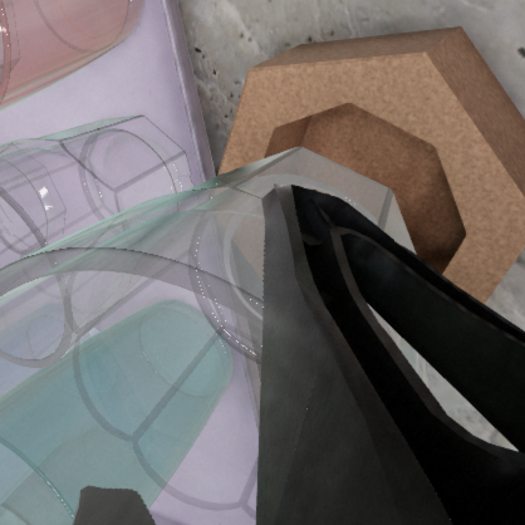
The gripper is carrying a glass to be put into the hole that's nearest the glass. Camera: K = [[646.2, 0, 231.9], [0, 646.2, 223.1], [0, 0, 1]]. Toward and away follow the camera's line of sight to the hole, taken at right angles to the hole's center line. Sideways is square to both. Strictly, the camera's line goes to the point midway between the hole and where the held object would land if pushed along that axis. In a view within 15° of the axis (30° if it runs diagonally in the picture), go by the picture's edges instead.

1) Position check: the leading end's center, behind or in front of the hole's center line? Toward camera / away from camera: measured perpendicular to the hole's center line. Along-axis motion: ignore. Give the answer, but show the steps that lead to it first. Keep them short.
Leading end at (300, 262), hole at (349, 213)
Gap along the axis ≈ 38.7 mm
Pushed straight in, it lands at (355, 206)
Its miss has a component of 9.3 px toward the viewer
Scale that way ≈ 2.62 px/mm
Offset = 9.3 / 2.62 = 3.5 mm
Answer: In front

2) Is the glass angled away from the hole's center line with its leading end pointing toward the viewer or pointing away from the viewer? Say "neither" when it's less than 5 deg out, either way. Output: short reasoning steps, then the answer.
If it were straight, the glass would be seen about 40° from end-on
It's seen about 29° from end-on
Its rear end leans 40 - 29 = 11° toward the viewer, so its leading end points away from the viewer
Answer: Away

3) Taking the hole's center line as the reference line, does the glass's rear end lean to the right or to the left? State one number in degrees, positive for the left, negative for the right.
-5

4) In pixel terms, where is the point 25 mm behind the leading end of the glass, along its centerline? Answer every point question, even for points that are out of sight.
(273, 303)

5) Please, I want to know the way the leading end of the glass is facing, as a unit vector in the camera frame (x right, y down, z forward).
[0.35, -0.35, 0.87]
